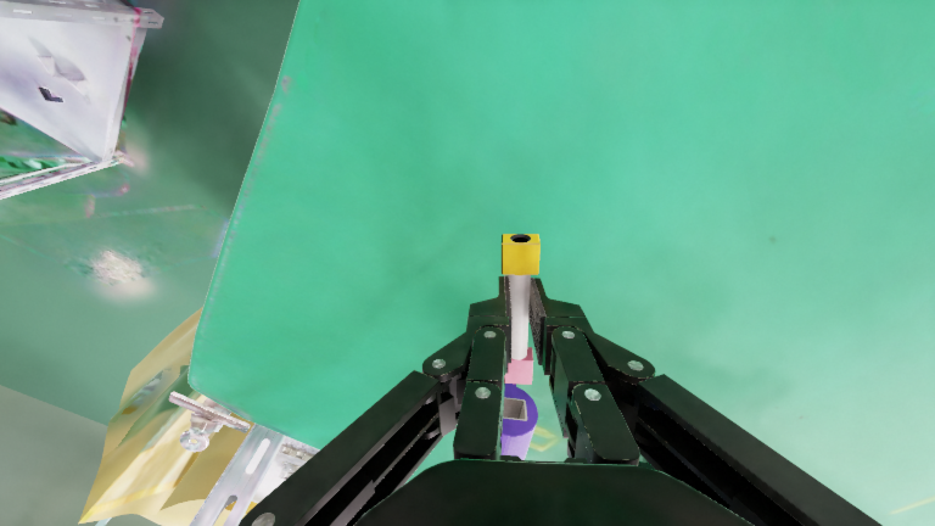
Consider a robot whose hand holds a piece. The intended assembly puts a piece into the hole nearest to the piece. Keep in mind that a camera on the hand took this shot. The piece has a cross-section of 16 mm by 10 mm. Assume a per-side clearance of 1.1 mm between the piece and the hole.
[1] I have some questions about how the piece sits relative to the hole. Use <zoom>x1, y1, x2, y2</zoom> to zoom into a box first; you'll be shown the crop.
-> <zoom>430, 320, 580, 470</zoom>
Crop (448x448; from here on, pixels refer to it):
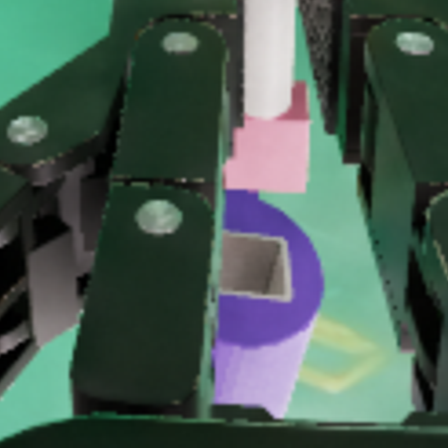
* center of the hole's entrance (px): [236, 262]
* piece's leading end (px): [259, 170]
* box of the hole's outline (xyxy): [188, 229, 286, 297]
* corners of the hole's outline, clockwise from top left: [188, 229], [281, 240], [286, 297], [188, 285]
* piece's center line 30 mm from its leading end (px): [263, 44]
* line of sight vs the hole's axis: 38°
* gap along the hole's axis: 2.33 cm
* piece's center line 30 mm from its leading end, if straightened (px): [290, 47]
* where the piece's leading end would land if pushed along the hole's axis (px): [238, 253]

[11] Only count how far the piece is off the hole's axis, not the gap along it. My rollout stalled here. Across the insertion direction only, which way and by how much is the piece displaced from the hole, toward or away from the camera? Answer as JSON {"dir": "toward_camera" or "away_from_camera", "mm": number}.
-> {"dir": "away_from_camera", "mm": 2.3}

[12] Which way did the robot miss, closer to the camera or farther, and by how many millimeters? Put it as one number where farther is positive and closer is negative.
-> +2.3 mm

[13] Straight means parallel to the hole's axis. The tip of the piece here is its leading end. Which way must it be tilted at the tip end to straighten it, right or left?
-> left

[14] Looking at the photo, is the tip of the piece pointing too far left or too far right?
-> It's pointing too far right.

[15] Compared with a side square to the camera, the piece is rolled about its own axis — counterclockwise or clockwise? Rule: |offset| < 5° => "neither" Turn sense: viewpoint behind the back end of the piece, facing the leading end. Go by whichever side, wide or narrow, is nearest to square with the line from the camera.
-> neither
